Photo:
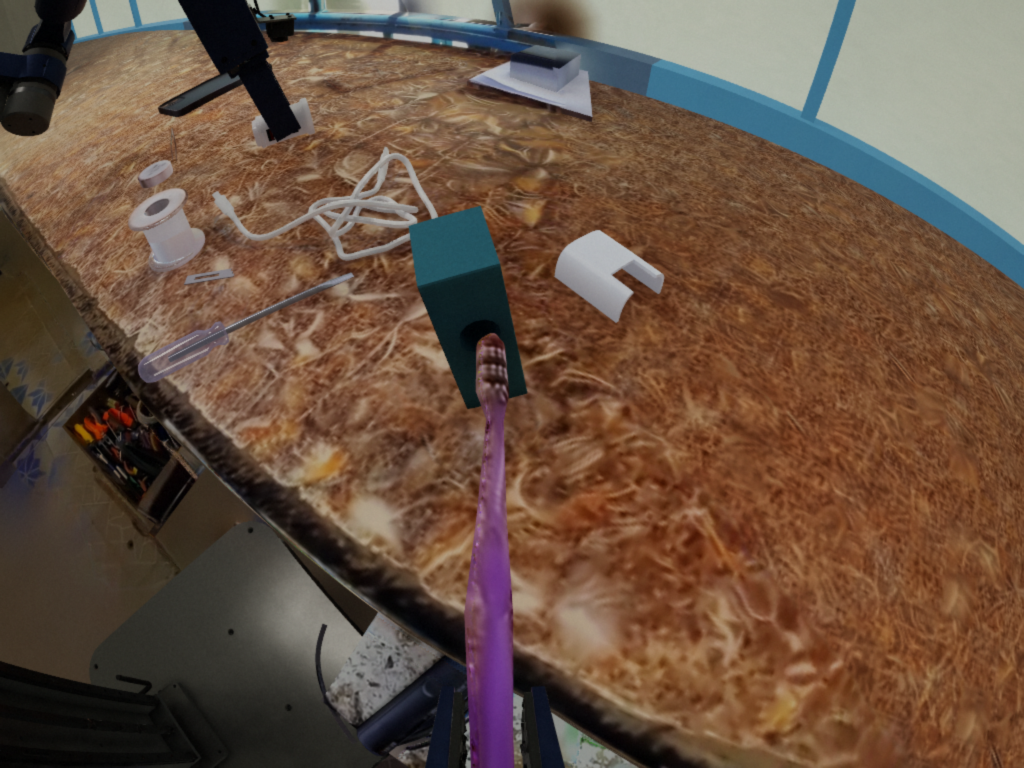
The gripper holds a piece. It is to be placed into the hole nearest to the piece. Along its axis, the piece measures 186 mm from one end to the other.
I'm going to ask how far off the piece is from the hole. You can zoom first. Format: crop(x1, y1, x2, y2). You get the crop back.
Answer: crop(420, 280, 610, 470)
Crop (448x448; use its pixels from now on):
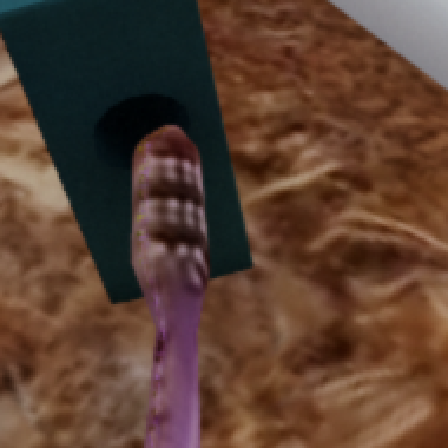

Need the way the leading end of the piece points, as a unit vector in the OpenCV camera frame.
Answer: [-0.02, -0.83, 0.56]

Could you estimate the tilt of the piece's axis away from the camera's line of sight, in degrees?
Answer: 51

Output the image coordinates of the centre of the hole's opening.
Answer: (139, 132)

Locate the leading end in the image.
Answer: (167, 138)

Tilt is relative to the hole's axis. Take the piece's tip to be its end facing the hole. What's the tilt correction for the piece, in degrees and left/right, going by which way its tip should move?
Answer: 12° left

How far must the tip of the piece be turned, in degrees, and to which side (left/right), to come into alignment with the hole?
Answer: 12 degrees, left

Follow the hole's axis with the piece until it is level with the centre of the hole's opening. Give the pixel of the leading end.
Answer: (162, 120)

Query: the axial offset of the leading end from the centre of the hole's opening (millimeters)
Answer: 4

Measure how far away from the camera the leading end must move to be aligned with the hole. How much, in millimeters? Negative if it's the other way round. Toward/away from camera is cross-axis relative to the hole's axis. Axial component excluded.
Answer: 2

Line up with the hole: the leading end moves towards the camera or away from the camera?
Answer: Away

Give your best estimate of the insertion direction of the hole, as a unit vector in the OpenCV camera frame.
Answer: [-0.23, -0.79, 0.56]

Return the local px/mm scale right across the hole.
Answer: 5.6

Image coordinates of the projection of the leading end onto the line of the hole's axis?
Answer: (143, 150)

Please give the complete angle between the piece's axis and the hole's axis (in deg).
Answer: 12
